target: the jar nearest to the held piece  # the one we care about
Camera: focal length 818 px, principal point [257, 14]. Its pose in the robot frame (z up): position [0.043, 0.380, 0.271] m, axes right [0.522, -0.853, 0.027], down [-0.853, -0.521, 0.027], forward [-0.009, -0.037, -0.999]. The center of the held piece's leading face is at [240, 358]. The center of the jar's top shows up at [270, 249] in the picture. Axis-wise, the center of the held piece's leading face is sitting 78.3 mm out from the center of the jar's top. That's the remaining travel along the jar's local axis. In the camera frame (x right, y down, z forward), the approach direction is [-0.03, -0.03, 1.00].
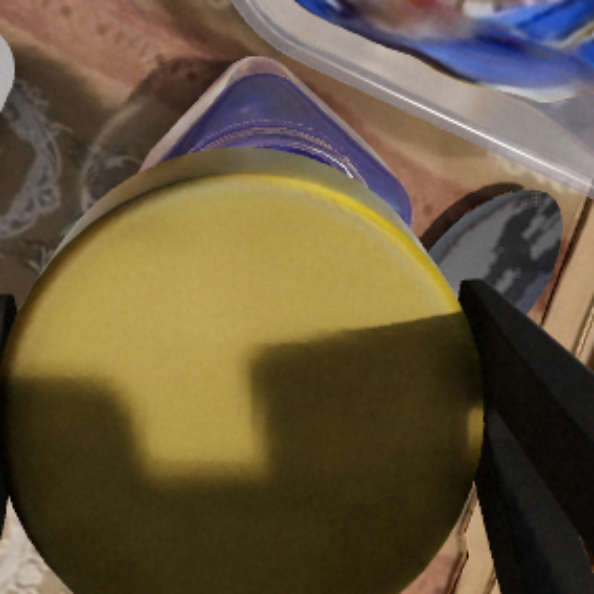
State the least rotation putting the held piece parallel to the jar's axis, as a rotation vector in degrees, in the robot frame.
[0, 1, 0]
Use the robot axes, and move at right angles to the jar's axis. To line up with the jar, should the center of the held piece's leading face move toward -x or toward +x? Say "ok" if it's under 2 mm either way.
-x
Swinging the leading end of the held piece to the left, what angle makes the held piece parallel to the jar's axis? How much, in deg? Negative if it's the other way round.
0
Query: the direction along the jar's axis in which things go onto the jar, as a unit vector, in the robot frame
[0.00, 0.00, -1.00]
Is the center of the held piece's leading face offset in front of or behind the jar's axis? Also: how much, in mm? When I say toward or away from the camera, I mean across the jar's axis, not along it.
in front, 11 mm
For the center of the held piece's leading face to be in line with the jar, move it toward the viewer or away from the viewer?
away
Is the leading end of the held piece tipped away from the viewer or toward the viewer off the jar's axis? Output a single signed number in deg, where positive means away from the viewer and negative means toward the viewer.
-1
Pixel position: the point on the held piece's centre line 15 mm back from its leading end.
[241, 418]
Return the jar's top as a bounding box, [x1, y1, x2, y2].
[158, 138, 381, 360]
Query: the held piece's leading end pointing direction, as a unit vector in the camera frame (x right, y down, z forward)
[-0.02, -0.04, 1.00]
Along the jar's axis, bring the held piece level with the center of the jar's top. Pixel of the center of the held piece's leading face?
[238, 205]
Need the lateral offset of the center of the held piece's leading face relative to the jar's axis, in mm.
13 mm
